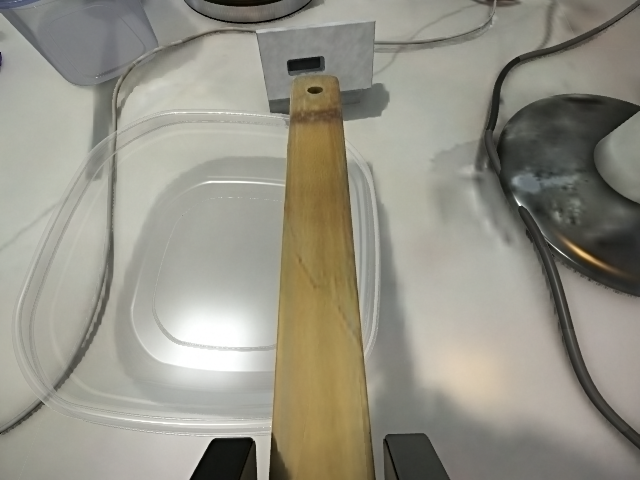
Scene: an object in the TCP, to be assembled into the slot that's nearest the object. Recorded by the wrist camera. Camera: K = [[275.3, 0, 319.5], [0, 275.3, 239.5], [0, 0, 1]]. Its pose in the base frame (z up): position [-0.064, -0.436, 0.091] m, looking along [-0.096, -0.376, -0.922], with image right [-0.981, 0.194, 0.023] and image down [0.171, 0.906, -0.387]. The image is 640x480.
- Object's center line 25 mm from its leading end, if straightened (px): [324, 92]
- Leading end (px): [315, 81]
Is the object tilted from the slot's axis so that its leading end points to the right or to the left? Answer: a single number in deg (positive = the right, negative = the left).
9
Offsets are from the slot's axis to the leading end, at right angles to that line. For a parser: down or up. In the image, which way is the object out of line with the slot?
up
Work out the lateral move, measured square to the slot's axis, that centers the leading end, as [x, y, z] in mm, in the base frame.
[-3.5, 1.0, -2.1]
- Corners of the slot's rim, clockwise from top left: [286, 60], [324, 55], [325, 72], [288, 76]
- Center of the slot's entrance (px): [306, 66]
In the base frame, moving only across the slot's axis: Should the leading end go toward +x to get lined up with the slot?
No
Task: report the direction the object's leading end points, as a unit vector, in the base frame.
[-0.18, -0.95, -0.24]
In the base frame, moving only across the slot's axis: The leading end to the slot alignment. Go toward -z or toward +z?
-z
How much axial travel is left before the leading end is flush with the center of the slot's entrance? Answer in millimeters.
Hard to tell when looking along the axis: roughly 49 to 73 mm. A side view would help.
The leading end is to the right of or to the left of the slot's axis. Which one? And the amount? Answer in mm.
3.7 mm left
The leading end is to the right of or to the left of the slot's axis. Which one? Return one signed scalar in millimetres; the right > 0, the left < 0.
-3.7
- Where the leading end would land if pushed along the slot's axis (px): [300, 62]
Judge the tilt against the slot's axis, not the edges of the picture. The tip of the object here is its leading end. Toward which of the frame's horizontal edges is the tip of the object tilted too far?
Toward the top edge
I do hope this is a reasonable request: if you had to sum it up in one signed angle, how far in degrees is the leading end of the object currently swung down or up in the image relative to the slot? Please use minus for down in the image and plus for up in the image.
+12°
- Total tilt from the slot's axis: 15 deg
